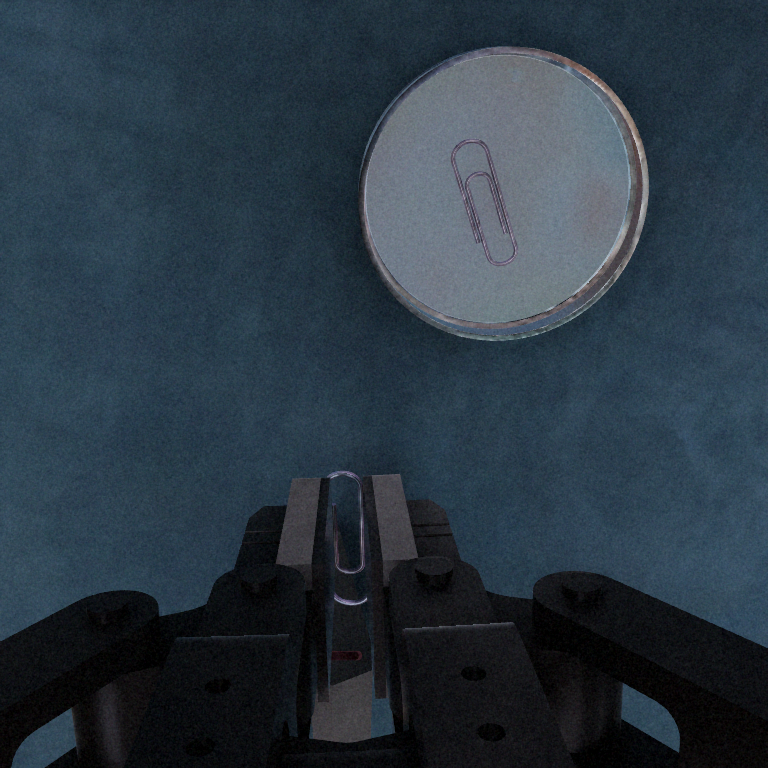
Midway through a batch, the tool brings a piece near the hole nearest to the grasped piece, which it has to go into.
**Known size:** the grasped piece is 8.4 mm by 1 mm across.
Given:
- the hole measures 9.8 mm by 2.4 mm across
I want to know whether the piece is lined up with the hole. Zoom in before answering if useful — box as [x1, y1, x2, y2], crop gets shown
[200, 480, 430, 710]
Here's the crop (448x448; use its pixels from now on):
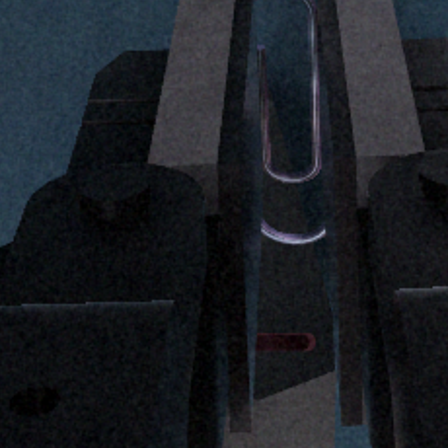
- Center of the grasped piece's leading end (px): (294, 243)
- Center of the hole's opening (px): (259, 342)
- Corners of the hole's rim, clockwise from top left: (210, 334), (309, 334), (309, 350), (209, 350)
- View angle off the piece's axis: 54 deg
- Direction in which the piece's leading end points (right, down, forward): [0.02, 0.93, 0.37]
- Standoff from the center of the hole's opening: 11.1 mm
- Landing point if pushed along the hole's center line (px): (293, 337)
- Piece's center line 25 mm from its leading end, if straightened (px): (298, 16)
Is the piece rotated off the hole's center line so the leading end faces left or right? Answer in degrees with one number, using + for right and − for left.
3
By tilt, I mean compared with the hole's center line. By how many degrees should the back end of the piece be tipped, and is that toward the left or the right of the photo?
3°, toward the right.
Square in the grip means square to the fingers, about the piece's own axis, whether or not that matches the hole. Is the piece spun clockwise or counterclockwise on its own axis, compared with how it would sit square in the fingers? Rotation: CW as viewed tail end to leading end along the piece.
Clockwise
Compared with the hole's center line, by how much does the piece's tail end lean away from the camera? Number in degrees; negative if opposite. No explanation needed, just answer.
0
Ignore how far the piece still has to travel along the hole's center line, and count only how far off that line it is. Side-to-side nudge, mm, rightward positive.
-3.3 mm
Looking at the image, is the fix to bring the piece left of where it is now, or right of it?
The fix is to bring it left.
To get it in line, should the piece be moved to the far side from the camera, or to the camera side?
To the camera side, 0.7 mm.
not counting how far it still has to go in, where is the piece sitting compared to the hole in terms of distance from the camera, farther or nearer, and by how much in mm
farther, 0.7 mm
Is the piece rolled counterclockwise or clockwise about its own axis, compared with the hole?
Clockwise
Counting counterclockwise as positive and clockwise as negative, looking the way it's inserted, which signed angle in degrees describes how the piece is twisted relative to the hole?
-7°
